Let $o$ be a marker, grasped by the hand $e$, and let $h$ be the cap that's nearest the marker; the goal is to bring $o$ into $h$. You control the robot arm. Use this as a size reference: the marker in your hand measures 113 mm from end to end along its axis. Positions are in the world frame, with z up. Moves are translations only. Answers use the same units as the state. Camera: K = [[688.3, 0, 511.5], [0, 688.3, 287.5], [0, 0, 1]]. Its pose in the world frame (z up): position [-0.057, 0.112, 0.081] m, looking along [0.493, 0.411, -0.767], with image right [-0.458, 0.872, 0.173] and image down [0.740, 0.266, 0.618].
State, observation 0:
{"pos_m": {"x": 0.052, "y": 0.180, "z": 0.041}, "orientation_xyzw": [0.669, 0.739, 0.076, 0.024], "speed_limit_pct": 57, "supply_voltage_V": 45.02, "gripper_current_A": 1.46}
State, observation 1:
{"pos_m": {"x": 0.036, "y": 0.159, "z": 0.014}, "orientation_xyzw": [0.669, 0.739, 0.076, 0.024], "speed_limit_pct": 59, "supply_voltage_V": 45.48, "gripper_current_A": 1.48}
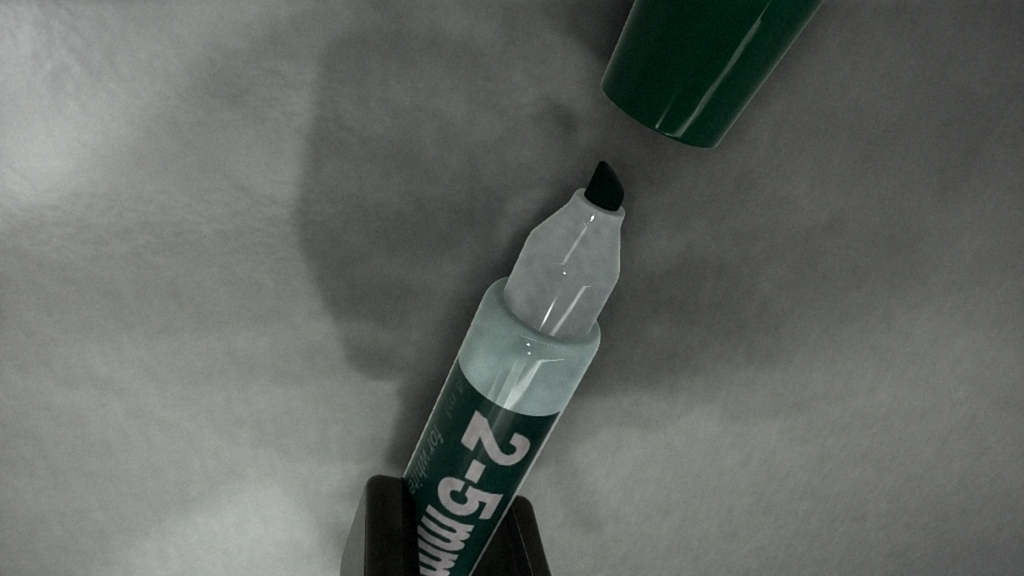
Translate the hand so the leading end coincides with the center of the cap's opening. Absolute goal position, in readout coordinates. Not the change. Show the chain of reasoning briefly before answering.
Now at {"x": 0.036, "y": 0.159, "z": 0.014}
Move by {"x": -0.008, "y": 0.002, "z": 0.000}
x: 0.036 - 0.008 = 0.028
y: 0.159 + 0.002 = 0.161
z: 0.014 + 0.000 = 0.014
=> {"x": 0.028, "y": 0.161, "z": 0.014}
